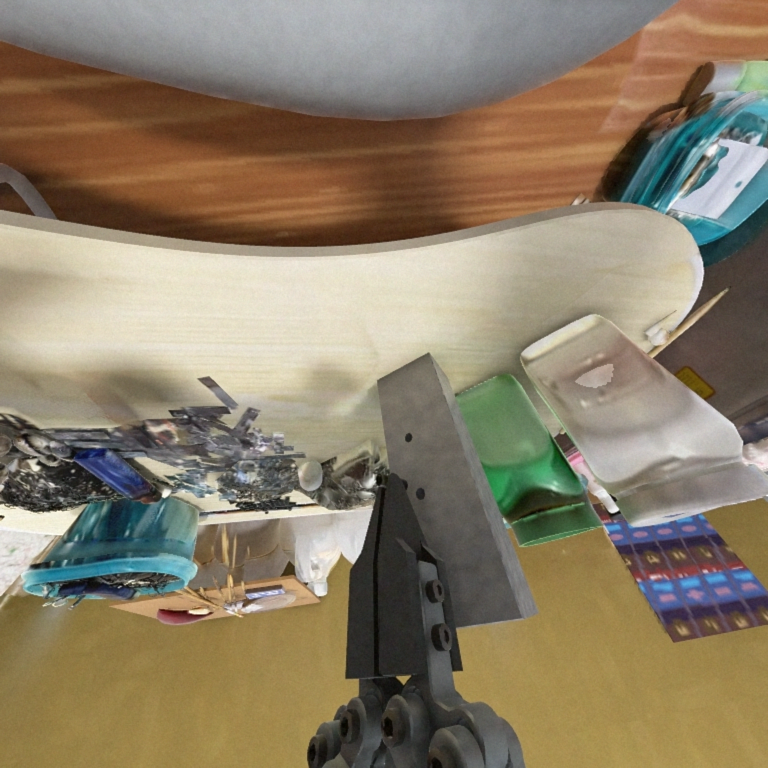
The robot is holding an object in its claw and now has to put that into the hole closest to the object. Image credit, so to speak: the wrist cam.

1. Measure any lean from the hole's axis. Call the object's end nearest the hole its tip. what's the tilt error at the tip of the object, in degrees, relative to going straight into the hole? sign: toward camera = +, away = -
+7°

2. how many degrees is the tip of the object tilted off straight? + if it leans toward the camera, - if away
+7°

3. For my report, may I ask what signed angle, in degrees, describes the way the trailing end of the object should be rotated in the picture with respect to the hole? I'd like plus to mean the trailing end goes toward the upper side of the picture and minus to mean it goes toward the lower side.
+10°

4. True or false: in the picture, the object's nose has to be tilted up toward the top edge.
False

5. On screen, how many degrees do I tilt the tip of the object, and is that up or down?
10°, down
